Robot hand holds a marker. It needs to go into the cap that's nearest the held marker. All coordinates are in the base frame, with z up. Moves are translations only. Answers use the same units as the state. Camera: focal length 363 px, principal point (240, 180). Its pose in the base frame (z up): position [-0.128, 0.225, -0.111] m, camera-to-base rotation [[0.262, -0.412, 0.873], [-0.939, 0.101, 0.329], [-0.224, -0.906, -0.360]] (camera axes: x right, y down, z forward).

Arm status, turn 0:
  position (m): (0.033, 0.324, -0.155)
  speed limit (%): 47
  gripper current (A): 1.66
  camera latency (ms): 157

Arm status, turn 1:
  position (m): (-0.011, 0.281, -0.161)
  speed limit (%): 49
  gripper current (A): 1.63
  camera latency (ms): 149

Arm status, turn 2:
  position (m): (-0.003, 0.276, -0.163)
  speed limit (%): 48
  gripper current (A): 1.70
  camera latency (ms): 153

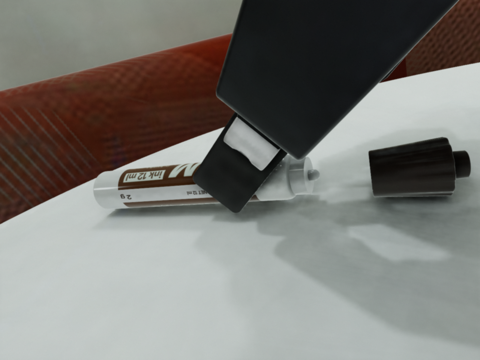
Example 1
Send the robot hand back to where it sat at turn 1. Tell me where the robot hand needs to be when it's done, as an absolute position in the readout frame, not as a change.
(-0.011, 0.281, -0.161)
